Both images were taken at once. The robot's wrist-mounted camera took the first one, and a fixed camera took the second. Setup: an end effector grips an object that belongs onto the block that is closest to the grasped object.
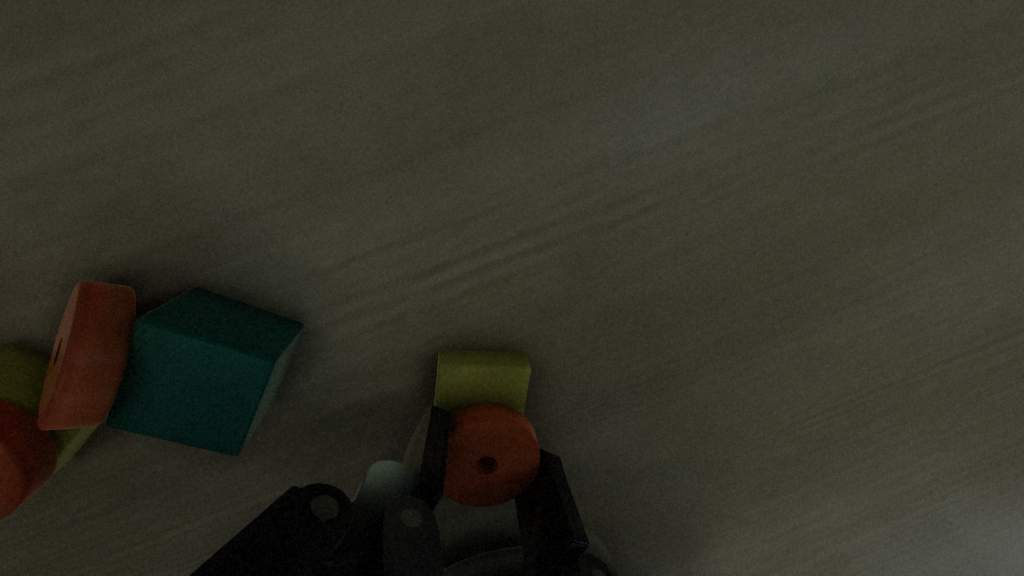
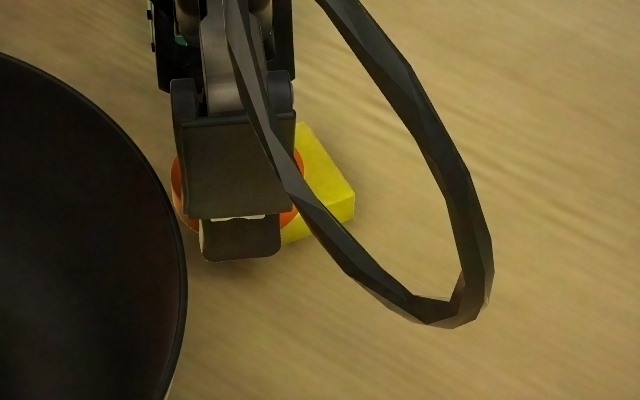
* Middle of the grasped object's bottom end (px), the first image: (484, 444)
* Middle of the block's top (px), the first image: (481, 404)
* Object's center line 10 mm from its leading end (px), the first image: (485, 465)
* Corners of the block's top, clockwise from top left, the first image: (438, 364), (532, 367), (519, 440), (431, 441)
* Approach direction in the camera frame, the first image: [-0.18, -0.32, 0.93]
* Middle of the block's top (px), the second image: (283, 173)
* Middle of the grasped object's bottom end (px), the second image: (239, 194)
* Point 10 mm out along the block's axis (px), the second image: (284, 149)
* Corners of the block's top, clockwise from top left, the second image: (210, 152), (305, 118), (357, 193), (260, 230)
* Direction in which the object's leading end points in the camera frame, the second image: [0.01, 0.68, 0.73]
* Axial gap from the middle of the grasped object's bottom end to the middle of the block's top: 1.4 mm
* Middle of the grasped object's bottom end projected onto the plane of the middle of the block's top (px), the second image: (239, 198)
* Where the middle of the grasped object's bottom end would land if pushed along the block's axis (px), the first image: (484, 441)
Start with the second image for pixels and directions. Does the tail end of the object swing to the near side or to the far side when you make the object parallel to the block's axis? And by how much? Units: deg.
Near side, 3 degrees
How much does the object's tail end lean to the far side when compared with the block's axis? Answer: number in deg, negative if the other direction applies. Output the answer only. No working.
3
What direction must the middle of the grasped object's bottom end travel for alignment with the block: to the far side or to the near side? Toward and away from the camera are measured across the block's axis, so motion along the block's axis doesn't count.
Far side
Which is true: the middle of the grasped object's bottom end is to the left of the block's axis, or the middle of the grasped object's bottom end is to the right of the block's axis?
Left
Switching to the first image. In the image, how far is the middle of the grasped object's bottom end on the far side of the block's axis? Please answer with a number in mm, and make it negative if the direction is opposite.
15.6
